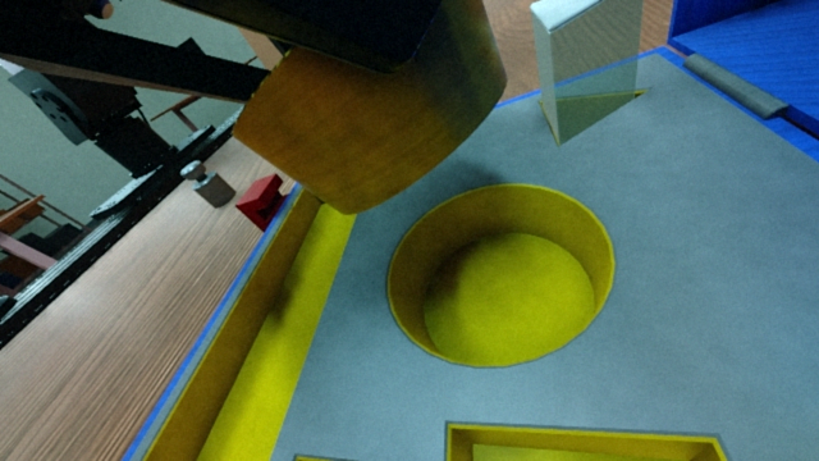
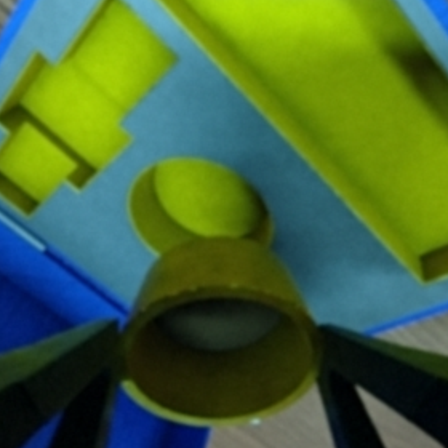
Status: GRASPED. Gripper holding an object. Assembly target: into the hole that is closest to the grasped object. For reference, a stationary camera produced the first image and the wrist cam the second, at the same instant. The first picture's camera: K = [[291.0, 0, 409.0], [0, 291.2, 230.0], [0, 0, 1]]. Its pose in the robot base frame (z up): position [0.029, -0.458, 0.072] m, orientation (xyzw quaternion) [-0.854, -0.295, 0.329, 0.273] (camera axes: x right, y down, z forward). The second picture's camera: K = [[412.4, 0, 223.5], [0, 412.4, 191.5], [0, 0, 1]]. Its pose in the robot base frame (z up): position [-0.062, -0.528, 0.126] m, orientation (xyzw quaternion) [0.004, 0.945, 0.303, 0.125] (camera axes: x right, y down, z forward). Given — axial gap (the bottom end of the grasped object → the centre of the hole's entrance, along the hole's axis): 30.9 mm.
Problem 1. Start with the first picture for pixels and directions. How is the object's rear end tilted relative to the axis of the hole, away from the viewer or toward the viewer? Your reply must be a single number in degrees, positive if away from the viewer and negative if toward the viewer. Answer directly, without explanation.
11
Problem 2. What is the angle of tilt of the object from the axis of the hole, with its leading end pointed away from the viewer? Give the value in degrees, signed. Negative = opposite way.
-11
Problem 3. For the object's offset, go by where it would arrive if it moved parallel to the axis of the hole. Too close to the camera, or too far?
Too far.
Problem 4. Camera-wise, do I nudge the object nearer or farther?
nearer
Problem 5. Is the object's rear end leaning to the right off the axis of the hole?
No
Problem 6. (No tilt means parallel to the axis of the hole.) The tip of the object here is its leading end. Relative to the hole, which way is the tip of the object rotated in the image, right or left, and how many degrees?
Right, 13 degrees
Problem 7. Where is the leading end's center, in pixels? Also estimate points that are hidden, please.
(413, 143)
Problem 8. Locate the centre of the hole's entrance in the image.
(482, 253)
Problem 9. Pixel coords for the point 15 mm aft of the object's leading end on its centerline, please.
(373, 91)
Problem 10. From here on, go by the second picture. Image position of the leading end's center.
(217, 296)
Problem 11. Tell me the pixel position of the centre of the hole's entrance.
(198, 223)
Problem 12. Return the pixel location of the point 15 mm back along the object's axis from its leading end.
(219, 332)
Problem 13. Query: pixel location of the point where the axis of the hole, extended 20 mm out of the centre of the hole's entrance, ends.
(182, 259)
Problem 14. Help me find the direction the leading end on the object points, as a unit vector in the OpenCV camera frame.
[-0.04, -0.50, 0.86]
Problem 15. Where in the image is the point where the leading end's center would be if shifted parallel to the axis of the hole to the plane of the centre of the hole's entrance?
(237, 234)
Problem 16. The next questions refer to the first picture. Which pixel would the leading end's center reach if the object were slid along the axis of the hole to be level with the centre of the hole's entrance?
(451, 226)
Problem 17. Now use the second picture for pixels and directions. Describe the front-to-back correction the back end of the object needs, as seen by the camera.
Leaning away from the camera
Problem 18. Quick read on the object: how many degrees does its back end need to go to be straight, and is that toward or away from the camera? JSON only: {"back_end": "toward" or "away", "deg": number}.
{"back_end": "away", "deg": 10}
